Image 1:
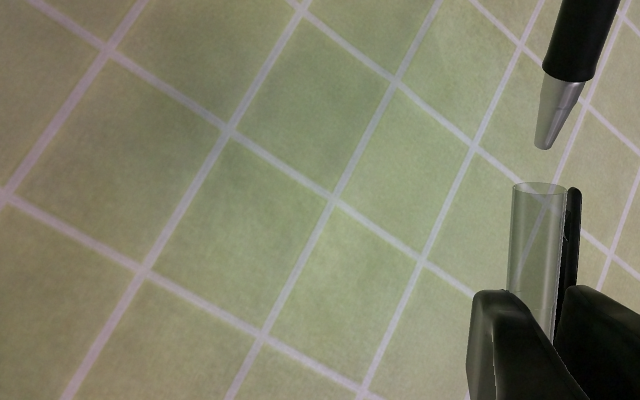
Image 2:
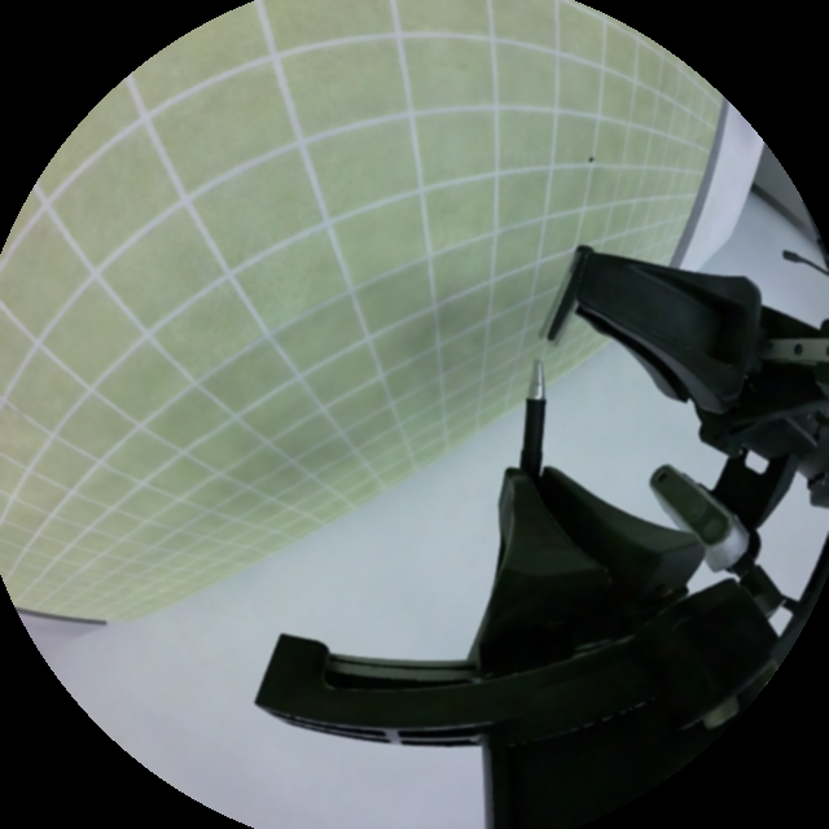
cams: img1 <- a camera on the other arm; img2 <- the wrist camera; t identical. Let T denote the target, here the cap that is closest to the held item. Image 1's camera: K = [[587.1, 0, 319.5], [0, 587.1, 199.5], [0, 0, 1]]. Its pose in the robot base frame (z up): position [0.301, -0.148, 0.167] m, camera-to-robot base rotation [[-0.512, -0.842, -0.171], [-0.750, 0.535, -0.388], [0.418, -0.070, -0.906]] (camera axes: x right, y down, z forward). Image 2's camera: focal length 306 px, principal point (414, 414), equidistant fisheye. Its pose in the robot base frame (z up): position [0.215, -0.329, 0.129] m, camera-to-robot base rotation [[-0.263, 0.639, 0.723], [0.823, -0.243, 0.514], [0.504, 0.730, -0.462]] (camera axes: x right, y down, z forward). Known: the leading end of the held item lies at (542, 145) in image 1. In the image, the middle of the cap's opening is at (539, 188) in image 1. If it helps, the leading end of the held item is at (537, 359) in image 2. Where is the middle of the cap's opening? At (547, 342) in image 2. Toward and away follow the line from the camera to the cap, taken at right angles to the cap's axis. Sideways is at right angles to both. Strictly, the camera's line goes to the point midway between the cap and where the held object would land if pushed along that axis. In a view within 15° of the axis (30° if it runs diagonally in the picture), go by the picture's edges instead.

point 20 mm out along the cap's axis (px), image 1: (548, 80)
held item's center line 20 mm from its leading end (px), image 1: (576, 45)
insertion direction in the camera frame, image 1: [0.02, 0.96, 0.26]
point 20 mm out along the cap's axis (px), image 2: (525, 387)
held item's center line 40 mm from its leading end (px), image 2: (531, 459)
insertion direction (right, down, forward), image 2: [0.41, -0.87, -0.28]
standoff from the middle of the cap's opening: 0.0080 m
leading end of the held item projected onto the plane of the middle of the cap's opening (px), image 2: (546, 341)
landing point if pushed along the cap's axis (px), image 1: (538, 187)

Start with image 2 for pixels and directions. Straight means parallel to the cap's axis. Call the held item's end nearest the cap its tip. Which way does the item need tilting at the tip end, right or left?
Right

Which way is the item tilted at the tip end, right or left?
Left

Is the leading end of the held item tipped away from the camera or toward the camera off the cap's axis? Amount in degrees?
away, 1°

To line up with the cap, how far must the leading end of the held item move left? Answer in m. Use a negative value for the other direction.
-0.0004
